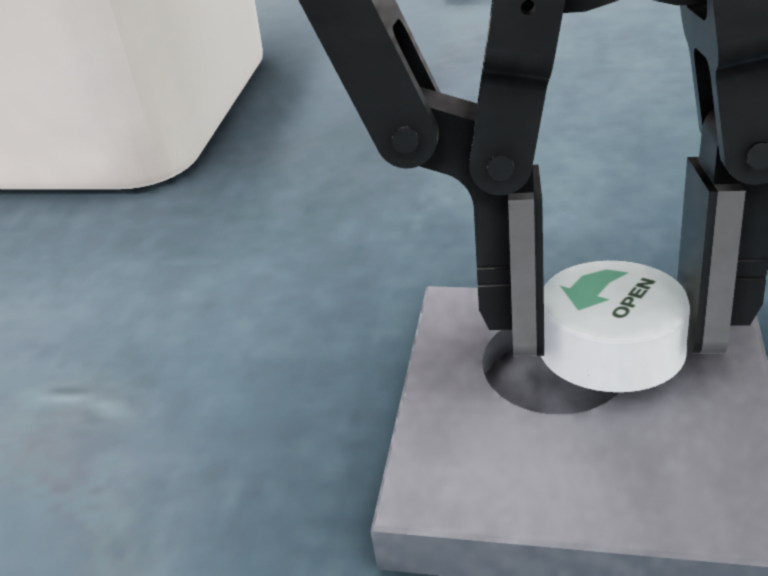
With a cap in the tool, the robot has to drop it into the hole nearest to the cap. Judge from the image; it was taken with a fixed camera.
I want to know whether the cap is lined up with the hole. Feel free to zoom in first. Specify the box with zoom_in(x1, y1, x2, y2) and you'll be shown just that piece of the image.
zoom_in(368, 150, 768, 550)
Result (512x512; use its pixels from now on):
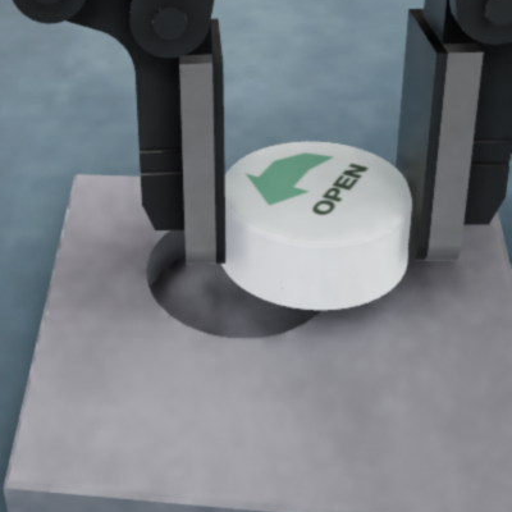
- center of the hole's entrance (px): [239, 270]
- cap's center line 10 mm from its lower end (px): [313, 205]
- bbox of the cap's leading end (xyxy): [218, 201, 407, 310]
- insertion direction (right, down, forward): [0.10, 0.78, 0.61]
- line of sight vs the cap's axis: 54°
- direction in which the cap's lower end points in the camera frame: [0.10, 0.84, 0.53]
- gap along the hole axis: 3.7 mm
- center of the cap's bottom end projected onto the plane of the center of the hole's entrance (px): [310, 267]

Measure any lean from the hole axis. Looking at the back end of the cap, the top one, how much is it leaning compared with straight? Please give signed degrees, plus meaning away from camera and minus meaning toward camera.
+6°

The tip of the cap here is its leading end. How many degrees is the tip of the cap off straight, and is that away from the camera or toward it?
6°, toward the camera

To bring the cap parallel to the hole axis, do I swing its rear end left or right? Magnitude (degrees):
1° right
